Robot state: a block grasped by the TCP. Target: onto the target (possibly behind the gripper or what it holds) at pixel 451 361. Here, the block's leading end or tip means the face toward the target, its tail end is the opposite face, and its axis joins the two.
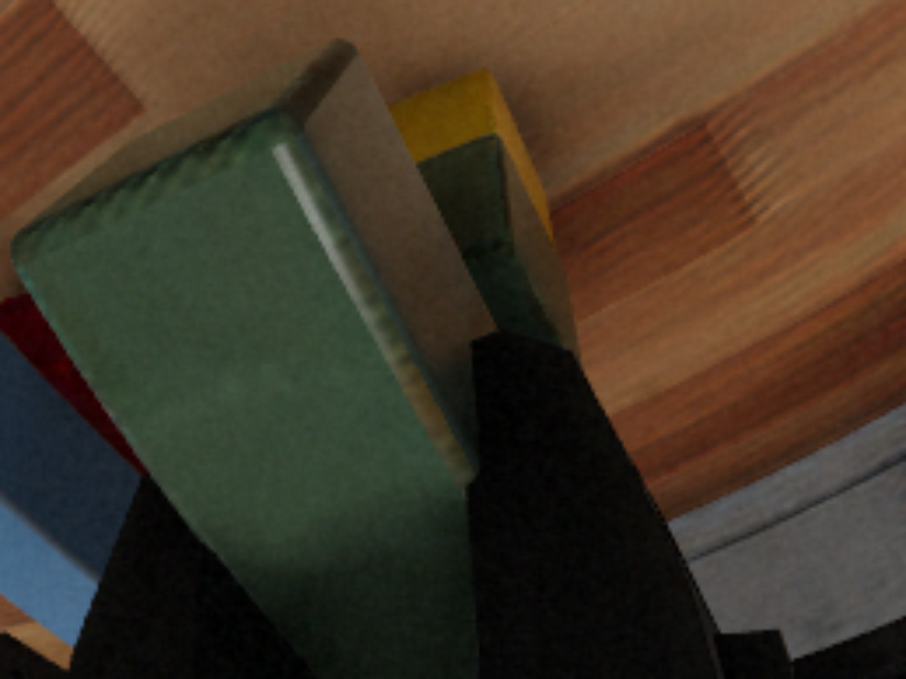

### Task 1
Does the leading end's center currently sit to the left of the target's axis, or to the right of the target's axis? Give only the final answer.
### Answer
left
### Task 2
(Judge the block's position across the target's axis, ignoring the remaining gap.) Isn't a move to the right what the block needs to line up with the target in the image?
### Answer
Yes
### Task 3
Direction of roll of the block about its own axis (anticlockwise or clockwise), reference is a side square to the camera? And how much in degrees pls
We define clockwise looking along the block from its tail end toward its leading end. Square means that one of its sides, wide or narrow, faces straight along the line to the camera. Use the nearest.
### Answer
anticlockwise, 35°
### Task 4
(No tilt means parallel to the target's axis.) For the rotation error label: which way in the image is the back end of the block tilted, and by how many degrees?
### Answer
Left, 5°
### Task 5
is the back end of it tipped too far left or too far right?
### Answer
left
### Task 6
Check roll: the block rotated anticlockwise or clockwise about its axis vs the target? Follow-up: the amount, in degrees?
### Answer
clockwise, 3°
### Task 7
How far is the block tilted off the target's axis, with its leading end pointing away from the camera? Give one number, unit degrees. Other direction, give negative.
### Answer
+11
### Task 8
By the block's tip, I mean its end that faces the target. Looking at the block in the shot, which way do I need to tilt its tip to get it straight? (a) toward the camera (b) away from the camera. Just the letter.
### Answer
a
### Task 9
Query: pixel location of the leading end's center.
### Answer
(406, 405)
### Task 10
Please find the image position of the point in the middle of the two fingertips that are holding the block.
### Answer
(385, 441)
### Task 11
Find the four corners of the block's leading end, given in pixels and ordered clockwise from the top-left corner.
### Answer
(124, 142), (351, 29), (630, 594), (439, 643)
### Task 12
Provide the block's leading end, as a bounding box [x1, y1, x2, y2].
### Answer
[124, 29, 630, 643]
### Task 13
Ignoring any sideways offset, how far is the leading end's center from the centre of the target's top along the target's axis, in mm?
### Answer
9 mm
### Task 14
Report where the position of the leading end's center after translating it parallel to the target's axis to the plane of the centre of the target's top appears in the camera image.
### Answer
(408, 358)
